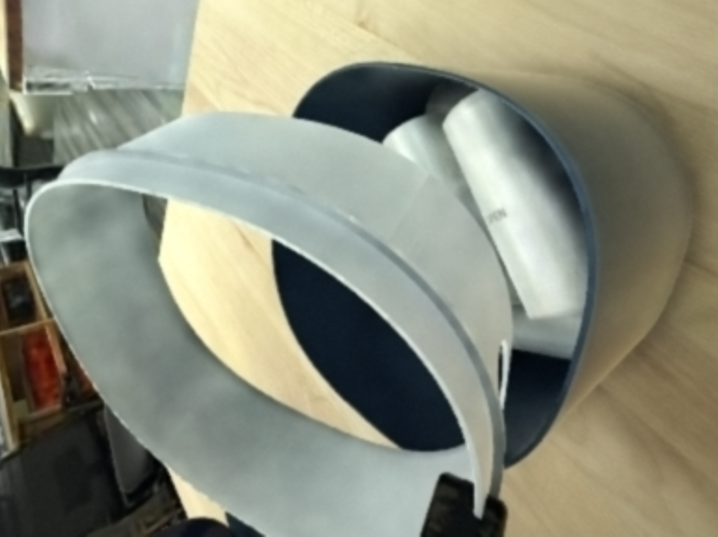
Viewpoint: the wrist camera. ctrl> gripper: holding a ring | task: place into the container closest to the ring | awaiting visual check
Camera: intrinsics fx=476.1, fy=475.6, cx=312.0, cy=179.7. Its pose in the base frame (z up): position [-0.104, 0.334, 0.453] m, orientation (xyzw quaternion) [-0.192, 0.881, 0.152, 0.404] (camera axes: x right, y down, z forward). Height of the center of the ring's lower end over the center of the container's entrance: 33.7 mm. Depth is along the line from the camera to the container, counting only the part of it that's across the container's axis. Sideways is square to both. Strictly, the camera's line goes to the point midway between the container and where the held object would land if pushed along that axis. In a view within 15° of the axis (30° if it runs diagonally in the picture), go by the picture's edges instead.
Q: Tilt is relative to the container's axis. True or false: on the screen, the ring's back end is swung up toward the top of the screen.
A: False
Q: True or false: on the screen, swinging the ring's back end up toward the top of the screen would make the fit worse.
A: False
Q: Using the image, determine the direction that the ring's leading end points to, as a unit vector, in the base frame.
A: [0.41, -0.21, -0.89]
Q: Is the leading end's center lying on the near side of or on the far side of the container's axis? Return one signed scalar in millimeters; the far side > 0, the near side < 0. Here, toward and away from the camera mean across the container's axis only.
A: +7.8
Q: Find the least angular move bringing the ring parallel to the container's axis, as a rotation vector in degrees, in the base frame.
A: [13, 25, 0]
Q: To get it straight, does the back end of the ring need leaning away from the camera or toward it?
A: Away from the camera
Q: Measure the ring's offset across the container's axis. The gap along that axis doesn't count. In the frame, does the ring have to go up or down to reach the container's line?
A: It has to go up in the frame.
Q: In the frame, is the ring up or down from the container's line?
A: It's down from the line in the frame.
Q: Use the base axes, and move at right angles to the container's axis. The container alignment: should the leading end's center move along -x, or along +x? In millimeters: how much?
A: -x, 2.2 mm
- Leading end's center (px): (298, 299)
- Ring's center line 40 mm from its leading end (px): (220, 402)
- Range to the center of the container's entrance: 17.2 cm
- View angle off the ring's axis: 54.4 degrees
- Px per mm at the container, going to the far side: 2.0
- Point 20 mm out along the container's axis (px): (341, 271)
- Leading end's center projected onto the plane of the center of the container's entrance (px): (372, 274)
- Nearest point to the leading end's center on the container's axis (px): (308, 282)
